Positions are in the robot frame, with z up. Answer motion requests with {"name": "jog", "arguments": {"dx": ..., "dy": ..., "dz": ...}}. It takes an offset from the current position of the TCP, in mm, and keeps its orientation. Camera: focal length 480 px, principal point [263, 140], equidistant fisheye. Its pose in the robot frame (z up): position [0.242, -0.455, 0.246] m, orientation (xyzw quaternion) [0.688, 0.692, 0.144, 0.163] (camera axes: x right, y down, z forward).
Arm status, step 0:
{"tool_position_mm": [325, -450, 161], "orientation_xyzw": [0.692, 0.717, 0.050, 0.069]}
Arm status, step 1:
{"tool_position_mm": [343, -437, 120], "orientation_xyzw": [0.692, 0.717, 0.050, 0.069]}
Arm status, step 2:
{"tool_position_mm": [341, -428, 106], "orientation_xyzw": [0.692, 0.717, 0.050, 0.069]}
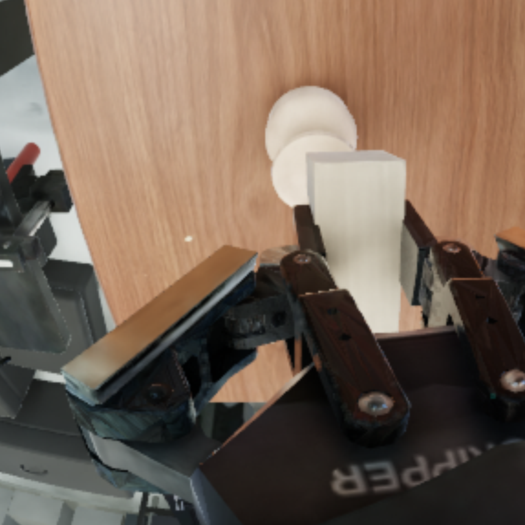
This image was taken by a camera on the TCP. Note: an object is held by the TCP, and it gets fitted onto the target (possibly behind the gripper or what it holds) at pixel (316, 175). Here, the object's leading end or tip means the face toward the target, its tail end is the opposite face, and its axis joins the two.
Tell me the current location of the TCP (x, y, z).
[341, -428, 106]
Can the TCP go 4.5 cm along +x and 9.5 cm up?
{"name": "jog", "arguments": {"dx": 45, "dy": 0, "dz": 95}}
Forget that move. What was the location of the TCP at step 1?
[343, -437, 120]
